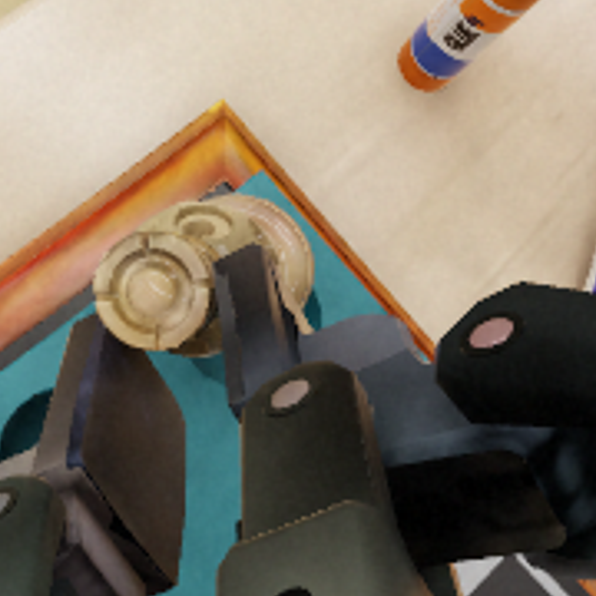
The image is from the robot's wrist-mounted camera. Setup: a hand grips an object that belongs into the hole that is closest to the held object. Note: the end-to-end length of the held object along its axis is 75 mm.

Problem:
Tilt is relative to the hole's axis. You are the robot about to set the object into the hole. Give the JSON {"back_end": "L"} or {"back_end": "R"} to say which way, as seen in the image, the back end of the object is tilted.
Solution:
{"back_end": "L"}
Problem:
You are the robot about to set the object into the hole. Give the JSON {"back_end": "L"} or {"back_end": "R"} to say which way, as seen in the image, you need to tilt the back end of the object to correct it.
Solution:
{"back_end": "R"}
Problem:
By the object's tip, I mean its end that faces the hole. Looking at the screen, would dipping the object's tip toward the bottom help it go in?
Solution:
Yes
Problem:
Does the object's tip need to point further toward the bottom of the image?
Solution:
Yes
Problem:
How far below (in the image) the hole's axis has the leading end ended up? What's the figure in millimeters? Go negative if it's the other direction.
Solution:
-7.2
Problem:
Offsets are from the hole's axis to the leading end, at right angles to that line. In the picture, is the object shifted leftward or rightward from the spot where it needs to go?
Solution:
It's shifted leftward.
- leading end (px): (238, 268)
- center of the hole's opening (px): (250, 317)
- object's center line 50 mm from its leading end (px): (188, 277)
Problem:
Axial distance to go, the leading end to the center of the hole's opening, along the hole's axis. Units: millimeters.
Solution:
Hard to tell at this size: roughly 13 to 36 mm. A closer look would help.
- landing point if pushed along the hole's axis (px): (217, 285)
